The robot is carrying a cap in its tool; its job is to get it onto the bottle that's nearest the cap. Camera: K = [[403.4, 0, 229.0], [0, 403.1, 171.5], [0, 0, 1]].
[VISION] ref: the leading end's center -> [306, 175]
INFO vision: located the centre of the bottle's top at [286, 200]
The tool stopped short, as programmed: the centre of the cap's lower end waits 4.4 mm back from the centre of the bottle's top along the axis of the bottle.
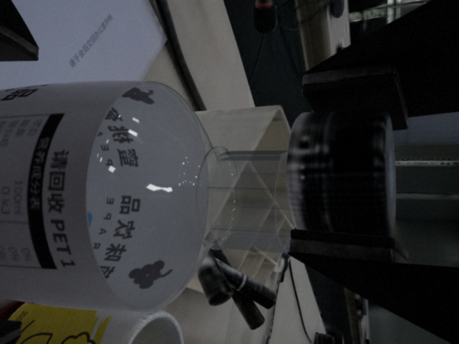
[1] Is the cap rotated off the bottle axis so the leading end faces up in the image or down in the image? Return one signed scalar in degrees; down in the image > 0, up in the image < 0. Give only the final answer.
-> 1

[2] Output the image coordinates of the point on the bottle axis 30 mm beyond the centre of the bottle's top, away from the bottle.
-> [416, 204]

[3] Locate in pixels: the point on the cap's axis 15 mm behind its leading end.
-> [367, 174]

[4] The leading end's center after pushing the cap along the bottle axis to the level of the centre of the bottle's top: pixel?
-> [288, 175]

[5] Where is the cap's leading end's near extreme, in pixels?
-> [285, 173]

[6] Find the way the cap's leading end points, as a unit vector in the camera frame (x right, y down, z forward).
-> [-0.90, 0.02, 0.45]

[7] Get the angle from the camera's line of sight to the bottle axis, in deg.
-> 77

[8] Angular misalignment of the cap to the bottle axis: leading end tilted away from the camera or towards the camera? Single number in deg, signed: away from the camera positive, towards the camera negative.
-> 6

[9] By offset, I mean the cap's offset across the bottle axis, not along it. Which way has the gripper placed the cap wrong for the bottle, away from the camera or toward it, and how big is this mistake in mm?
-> Away from the camera, 1.7 mm.

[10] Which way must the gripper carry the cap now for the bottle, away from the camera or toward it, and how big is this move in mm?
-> Toward the camera, 1.7 mm.

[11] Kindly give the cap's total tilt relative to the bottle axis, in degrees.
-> 6
